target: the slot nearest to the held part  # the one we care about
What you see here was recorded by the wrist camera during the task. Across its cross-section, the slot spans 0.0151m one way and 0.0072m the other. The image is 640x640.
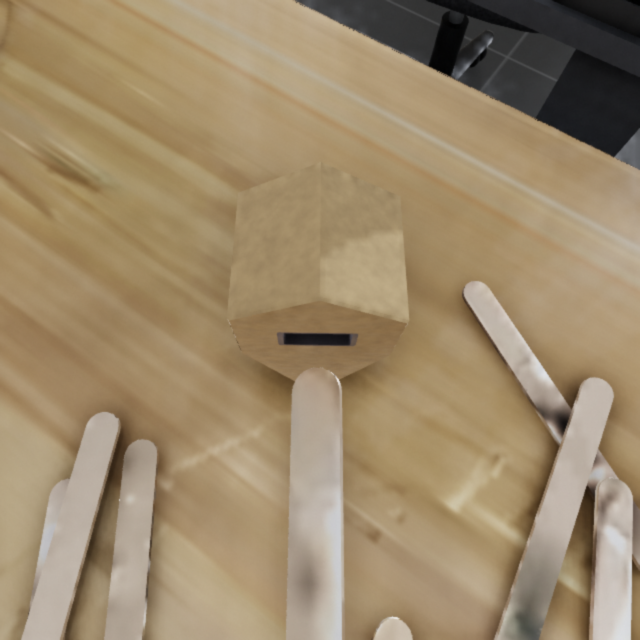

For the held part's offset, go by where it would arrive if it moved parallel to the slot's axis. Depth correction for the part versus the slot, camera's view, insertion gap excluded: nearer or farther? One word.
farther

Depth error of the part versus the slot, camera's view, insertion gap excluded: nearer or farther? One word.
nearer

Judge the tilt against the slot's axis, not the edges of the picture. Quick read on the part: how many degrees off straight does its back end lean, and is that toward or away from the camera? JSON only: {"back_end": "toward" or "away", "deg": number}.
{"back_end": "away", "deg": 3}

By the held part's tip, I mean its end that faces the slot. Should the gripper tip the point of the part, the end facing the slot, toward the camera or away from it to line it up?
Away from it
